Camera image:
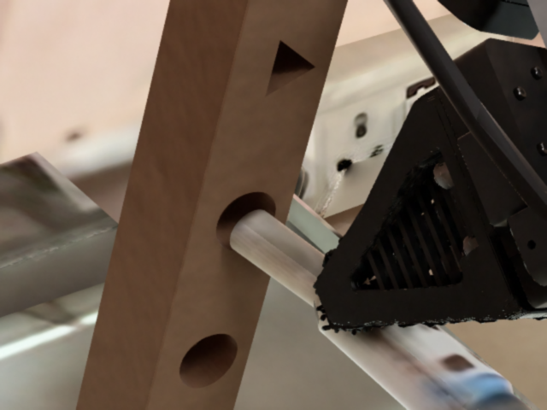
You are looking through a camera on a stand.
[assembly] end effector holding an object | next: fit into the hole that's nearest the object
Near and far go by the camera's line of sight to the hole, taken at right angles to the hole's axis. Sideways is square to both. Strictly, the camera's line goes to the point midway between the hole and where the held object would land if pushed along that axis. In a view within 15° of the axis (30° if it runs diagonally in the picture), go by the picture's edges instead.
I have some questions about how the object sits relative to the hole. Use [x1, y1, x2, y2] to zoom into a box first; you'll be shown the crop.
[180, 140, 350, 310]
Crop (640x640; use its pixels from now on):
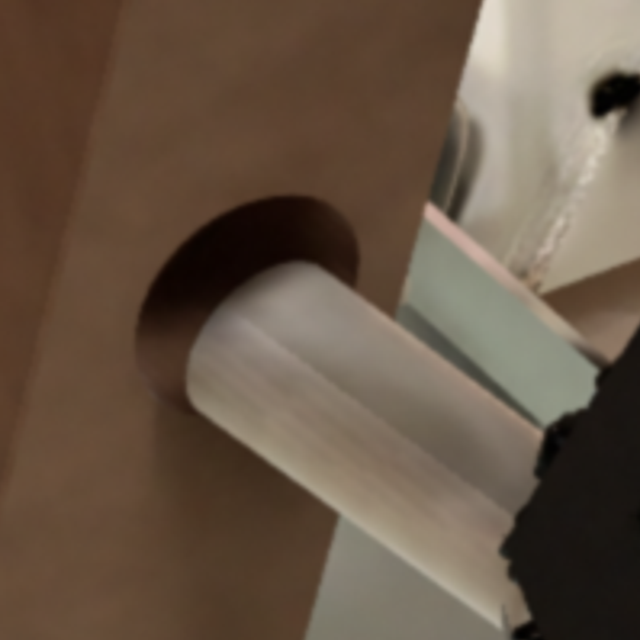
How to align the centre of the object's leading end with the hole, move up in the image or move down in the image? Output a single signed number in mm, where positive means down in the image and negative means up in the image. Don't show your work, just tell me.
-1
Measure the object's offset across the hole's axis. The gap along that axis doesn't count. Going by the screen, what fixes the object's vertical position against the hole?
Bring it higher
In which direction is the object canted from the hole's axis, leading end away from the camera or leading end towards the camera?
towards
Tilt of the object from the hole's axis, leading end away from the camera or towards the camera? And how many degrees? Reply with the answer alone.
7° towards
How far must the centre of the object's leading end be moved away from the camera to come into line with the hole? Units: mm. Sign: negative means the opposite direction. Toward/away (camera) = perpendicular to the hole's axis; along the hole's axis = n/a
-1
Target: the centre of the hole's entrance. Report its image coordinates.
(247, 303)
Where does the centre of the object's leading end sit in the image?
(259, 337)
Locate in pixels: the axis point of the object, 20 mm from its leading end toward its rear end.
(407, 458)
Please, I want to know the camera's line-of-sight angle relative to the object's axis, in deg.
54
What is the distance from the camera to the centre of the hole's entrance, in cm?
55.3 cm
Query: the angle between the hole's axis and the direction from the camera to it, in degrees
47
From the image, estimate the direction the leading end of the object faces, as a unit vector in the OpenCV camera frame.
[-0.64, -0.51, 0.58]
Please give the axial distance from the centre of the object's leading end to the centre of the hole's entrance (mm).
3
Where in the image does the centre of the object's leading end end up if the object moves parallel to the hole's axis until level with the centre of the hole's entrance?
(242, 321)
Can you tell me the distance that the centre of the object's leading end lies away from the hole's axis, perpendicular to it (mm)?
2
